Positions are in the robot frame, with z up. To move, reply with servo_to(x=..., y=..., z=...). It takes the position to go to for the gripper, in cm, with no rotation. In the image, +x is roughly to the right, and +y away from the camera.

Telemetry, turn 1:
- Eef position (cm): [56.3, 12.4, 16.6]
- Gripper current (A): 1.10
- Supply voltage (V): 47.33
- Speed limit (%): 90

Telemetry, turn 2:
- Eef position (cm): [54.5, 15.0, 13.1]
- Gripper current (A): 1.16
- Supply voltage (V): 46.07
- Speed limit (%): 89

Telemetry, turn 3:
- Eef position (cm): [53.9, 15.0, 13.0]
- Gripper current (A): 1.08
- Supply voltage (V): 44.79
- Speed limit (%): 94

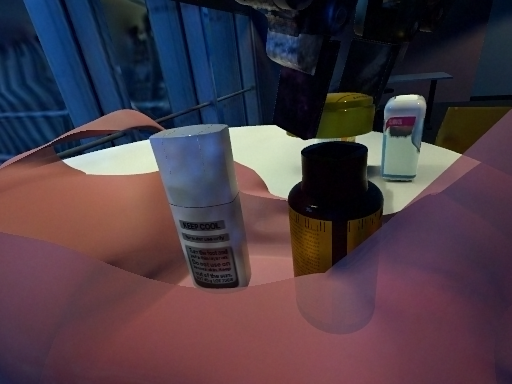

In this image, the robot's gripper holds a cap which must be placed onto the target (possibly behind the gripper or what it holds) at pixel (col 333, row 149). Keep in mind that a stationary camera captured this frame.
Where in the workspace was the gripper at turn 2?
[54.5, 15.0, 13.1]
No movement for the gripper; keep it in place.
servo_to(x=53.9, y=15.0, z=13.0)
